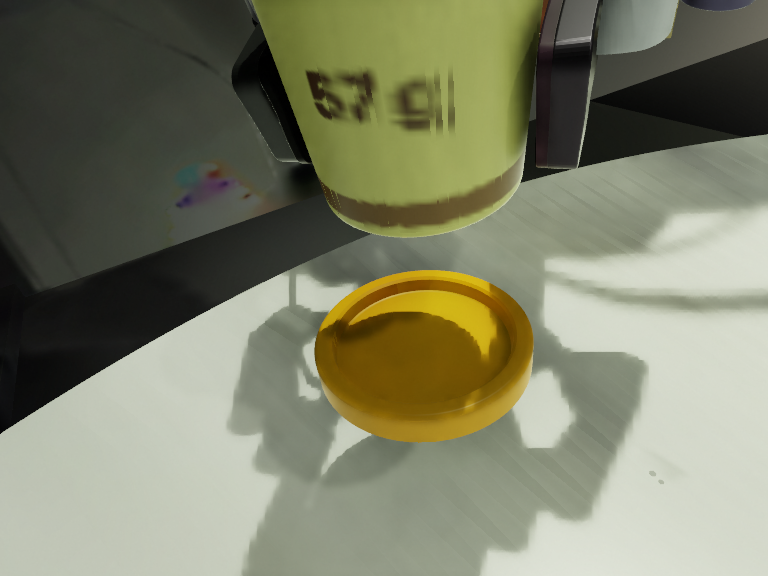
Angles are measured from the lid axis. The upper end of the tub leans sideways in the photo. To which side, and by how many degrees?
Left, 2°
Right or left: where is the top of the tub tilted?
left
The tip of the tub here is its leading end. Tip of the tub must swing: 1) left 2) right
1
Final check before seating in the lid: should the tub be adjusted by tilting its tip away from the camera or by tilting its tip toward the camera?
It should be adjusted by tilting its tip 7° toward the camera.
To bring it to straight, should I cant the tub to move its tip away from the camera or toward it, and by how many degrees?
Tip toward the camera, 7°
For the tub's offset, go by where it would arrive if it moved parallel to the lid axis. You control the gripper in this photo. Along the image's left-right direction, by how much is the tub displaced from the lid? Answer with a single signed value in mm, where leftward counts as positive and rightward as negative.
-3 mm
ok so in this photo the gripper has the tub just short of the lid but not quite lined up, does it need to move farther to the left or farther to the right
farther to the left
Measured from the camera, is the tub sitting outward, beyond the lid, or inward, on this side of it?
Outward
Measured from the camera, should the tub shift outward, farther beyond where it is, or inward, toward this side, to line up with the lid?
Inward
